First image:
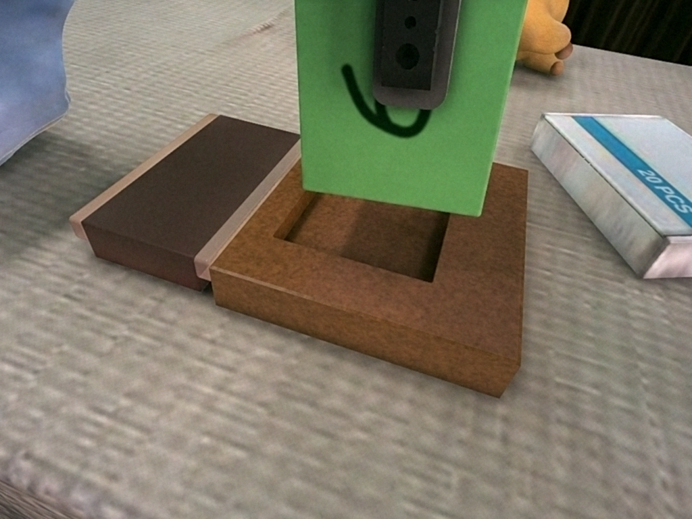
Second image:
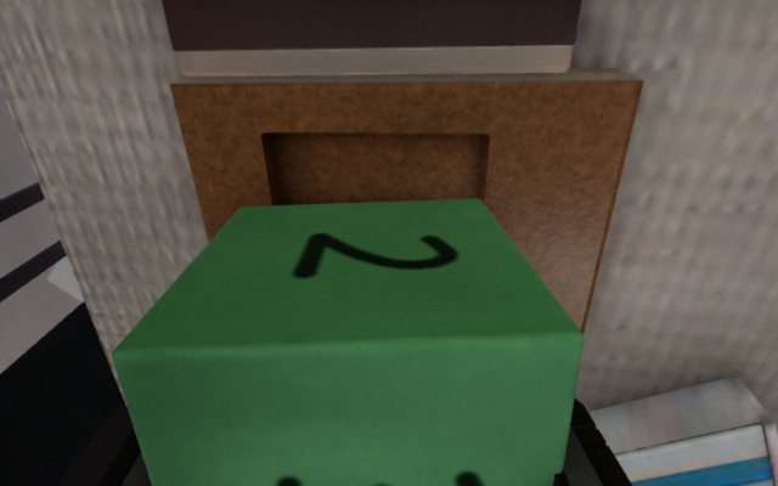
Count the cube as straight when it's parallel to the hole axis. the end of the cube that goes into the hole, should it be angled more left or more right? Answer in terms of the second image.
right
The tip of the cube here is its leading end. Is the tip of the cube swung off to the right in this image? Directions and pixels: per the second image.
No.
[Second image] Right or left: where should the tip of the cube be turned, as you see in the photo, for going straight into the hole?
right
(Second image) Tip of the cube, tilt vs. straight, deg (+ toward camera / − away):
-8°
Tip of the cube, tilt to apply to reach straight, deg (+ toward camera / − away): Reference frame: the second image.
8°
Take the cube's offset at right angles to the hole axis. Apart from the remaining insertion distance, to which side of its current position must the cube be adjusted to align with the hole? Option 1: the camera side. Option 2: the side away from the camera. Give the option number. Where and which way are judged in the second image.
1
